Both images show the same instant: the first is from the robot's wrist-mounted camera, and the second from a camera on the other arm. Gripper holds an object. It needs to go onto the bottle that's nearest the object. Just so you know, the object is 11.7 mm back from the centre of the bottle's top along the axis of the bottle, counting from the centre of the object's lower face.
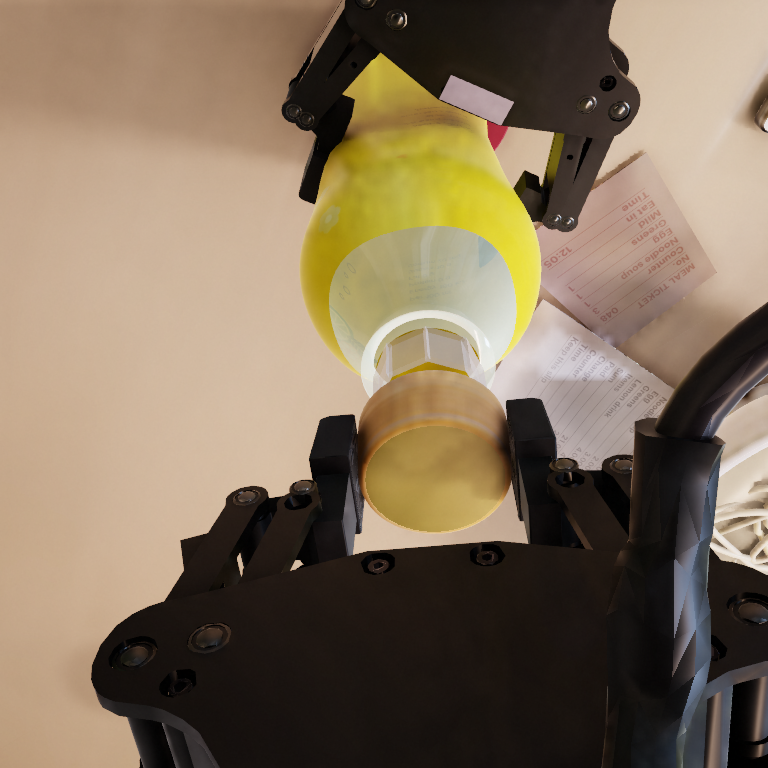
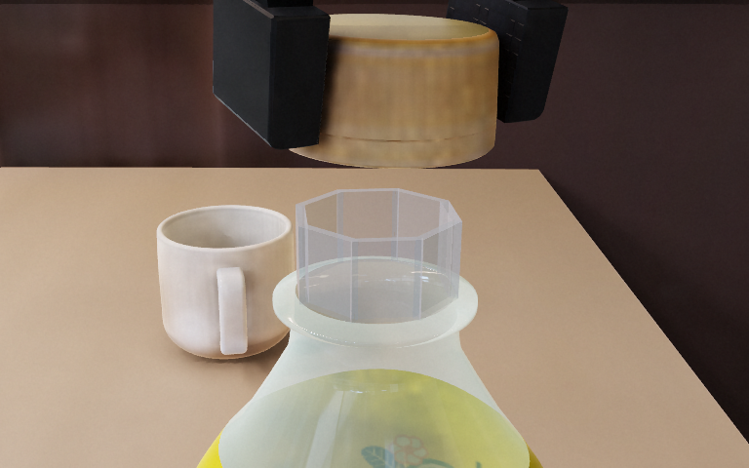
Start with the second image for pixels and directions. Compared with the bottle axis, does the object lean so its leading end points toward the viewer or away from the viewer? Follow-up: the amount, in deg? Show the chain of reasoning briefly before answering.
Leading end at (385, 139)
10 mm back along its center line: (388, 70)
If it were straight, that would be at (386, 70)
The difference has a component of 0.0 px away from the viewer
At about 1.23 px/mm, that's 0.0 / 1.23 = 0.0 mm
Its tail end leans asin(0.0 / 10) = 0° that way
Answer: 0°
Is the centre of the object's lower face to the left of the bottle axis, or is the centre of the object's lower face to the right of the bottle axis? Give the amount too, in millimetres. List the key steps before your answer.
Leading end at (385, 139), bottle at (377, 212)
Gap along the axis ≈ 11.7 mm
Pushed straight on, it lands at (383, 216)
Its miss has a component of 6.7 px to the right
Scale that way ≈ 6.64 px/mm
Offset = 6.7 / 6.64 = 1.0 mm
Answer: Right, 1.0 mm
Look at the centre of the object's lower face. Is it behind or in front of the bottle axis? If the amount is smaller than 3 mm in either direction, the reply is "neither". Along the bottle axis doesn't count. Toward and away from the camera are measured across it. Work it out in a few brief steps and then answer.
The second image: leading end at (385, 139), bottle at (377, 212)
The first image: leading end at (432, 430), bottle at (430, 404)
Let g be the gap along the axis, d the offset away from the second image's camera, and s the offset to the right in the second image
s ≈ 1.0 mm
In the second image it looks 10.6 mm out along the axis: 0.95 g + 0.32 d = 10.6
In the first image it looks 0.0 mm across the axis (right is positive): -0.51 d - 0.86 s = 0.0
Solving: g = 11.7 mm, d = -1.7 mm
Answer: neither
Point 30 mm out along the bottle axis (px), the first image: (437, 495)
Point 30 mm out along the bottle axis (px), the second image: (381, 9)
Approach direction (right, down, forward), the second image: [-0.02, 0.94, 0.35]
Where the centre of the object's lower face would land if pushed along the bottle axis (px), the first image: (429, 397)
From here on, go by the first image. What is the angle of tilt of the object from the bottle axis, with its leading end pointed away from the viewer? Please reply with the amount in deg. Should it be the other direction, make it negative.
0
